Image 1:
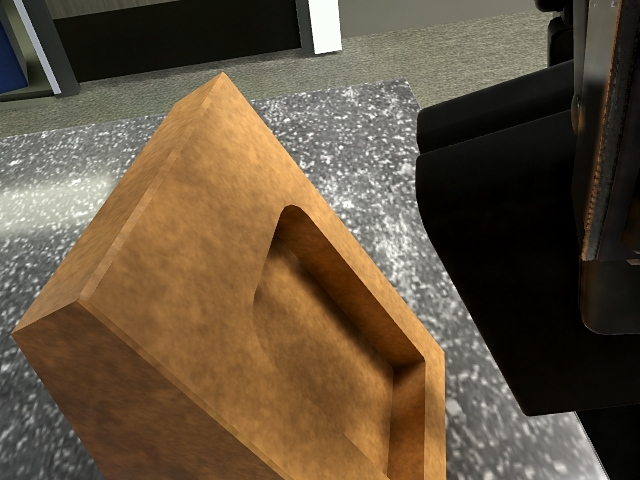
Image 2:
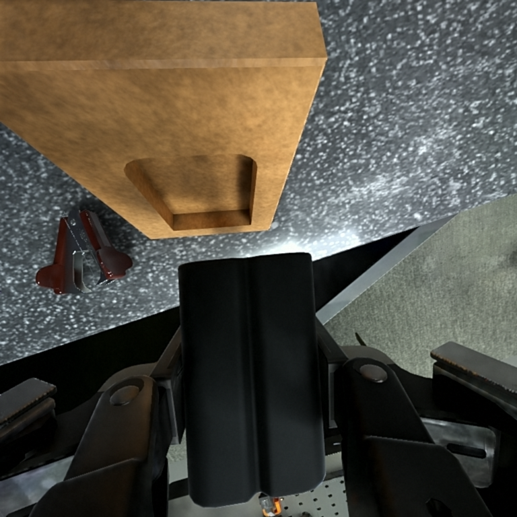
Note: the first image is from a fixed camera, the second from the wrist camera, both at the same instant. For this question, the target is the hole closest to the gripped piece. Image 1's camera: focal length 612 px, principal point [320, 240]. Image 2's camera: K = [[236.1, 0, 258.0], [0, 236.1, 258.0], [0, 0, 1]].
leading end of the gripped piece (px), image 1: [468, 259]
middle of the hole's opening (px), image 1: [354, 349]
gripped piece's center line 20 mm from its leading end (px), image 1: [561, 232]
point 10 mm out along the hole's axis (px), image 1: [393, 336]
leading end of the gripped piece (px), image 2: [244, 264]
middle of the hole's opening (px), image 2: [204, 202]
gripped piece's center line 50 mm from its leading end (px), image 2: [256, 390]
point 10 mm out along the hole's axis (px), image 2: [205, 224]
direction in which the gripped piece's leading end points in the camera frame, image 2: [-0.10, -0.99, 0.10]
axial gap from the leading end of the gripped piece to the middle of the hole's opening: 28.7 mm
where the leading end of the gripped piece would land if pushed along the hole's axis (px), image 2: [238, 200]
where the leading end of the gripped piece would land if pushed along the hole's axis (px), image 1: [360, 300]
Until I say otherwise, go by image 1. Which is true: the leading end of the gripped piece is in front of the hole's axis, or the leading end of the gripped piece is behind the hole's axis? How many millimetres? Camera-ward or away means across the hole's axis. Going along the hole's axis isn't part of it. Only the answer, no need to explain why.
behind, 11.3 mm
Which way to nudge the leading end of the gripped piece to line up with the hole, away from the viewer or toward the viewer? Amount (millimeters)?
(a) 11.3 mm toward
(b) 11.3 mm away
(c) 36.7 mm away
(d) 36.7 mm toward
a
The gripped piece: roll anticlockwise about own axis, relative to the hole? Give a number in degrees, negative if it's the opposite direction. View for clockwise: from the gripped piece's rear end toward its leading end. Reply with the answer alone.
1
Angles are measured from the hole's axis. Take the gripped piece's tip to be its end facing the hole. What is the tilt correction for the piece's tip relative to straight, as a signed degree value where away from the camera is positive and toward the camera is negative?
+4°
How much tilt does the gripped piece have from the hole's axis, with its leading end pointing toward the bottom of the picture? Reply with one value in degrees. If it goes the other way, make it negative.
-5
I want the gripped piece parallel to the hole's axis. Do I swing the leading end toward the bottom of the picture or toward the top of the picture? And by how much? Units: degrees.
down, 5°
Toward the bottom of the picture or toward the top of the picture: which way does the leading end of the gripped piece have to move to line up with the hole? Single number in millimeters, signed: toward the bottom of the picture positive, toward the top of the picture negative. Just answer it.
10.1
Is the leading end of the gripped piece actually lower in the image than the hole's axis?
no
